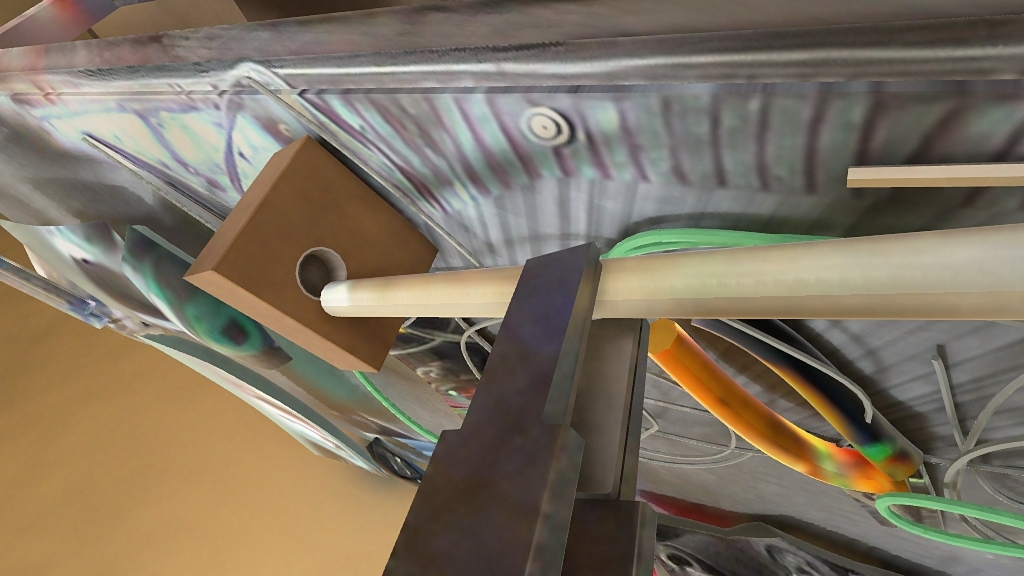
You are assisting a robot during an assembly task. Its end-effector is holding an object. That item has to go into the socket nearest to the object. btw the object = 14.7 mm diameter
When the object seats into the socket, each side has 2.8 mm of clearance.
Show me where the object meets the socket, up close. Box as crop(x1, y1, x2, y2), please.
crop(260, 250, 440, 430)
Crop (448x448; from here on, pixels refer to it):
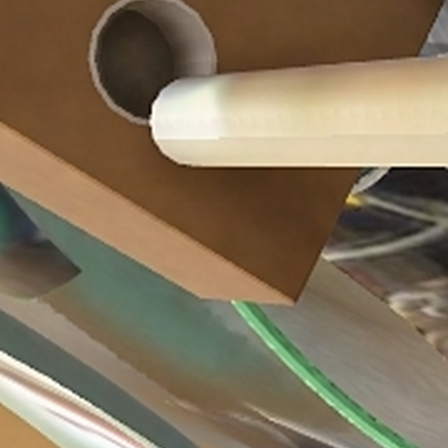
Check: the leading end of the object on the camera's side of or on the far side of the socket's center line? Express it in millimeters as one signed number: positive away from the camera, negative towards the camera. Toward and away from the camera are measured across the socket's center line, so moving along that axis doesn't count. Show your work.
Leading end at (190, 121), socket at (155, 59)
Gap along the axis ≈ 2.2 mm
Pushed straight in, it lands at (183, 121)
Its miss has a component of 18.3 px away from the camera
Scale that way ≈ 5.56 px/mm
Offset = 18.3 / 5.56 = 3.3 mm
=> +3.3
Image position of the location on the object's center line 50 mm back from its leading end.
(370, 114)
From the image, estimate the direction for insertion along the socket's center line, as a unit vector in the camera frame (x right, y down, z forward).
[-0.73, 0.07, 0.68]
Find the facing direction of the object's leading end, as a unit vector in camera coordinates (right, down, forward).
[-0.74, 0.03, 0.67]
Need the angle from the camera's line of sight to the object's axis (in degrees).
29°
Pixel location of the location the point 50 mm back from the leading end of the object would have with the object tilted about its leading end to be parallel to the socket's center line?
(365, 102)
